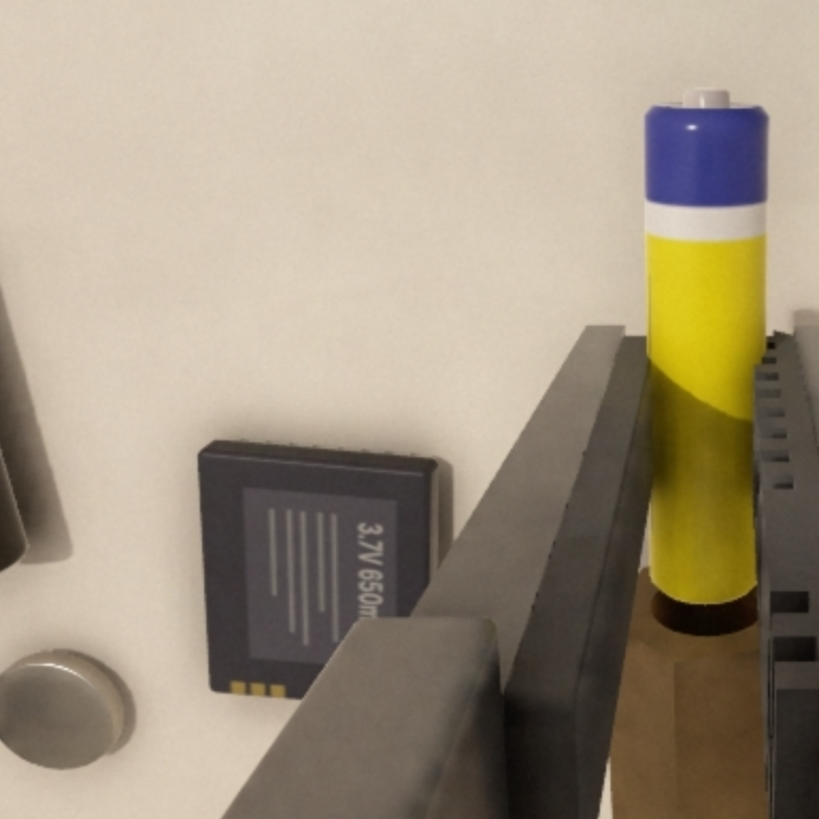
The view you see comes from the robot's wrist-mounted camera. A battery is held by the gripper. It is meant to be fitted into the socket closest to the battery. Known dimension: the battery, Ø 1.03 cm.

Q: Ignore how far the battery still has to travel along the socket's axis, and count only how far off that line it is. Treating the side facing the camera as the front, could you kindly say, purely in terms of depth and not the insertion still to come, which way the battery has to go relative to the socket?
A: Toward the back
